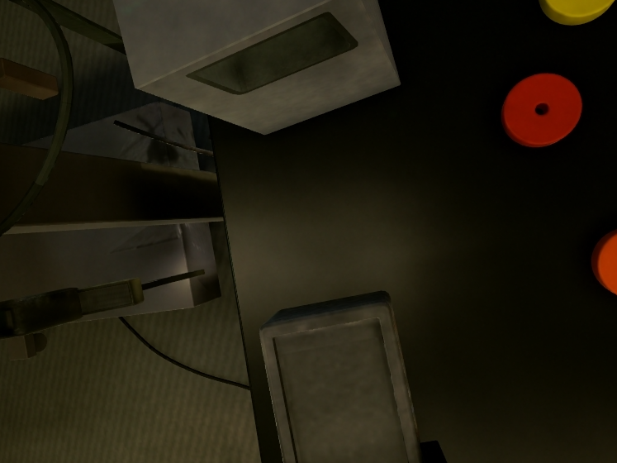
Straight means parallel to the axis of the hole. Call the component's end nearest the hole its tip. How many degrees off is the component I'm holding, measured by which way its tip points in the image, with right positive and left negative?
3°
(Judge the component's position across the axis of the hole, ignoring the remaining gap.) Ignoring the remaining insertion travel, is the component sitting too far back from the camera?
Yes.
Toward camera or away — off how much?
4 mm away from the camera.
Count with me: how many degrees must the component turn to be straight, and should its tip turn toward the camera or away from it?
2 degrees, away from the camera.
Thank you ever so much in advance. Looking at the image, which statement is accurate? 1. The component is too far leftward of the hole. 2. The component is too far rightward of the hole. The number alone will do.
1
